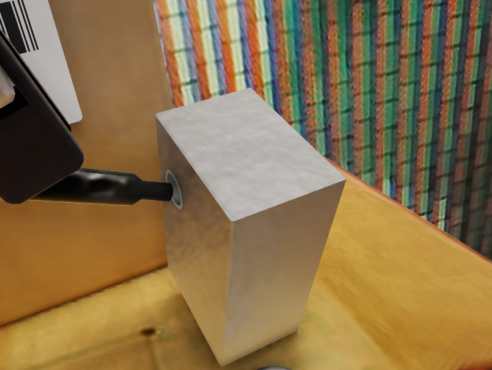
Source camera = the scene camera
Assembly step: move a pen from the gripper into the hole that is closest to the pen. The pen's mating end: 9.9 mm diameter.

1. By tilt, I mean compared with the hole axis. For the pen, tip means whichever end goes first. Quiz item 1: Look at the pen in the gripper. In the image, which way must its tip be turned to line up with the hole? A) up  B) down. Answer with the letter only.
A
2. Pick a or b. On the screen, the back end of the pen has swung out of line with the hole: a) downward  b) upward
b
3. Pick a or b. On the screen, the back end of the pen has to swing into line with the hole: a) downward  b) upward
a
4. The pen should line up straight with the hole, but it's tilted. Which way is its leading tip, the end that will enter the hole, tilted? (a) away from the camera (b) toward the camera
a
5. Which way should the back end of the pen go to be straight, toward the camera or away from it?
Away from the camera, by 19°.
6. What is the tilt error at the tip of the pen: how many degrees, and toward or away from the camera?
19° away from the camera
